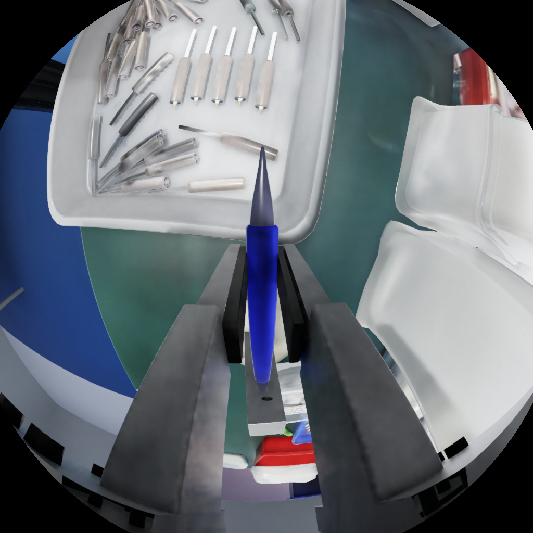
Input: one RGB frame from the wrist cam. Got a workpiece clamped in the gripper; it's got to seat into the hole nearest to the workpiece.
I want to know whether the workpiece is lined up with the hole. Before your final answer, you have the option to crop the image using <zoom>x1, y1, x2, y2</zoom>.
<zoom>210, 340, 310, 440</zoom>
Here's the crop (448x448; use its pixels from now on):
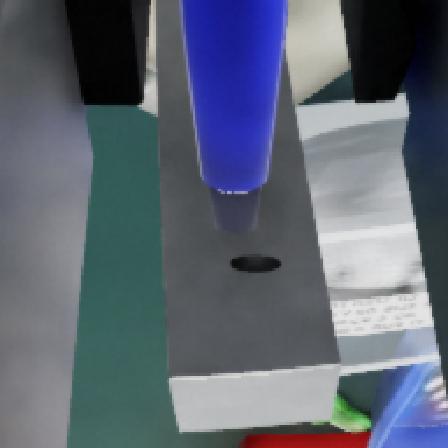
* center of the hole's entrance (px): [255, 263]
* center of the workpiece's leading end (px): [235, 230]
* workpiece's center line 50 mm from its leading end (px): [234, 68]
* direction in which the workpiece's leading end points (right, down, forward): [-0.01, 0.85, 0.52]
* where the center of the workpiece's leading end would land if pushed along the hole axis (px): [235, 261]
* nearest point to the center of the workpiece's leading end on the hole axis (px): [255, 233]
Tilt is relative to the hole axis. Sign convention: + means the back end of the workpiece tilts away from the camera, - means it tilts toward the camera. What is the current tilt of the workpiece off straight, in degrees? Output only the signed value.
-7
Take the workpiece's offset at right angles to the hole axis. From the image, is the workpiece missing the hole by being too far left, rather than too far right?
Yes
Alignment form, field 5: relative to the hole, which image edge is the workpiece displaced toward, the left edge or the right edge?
Left edge
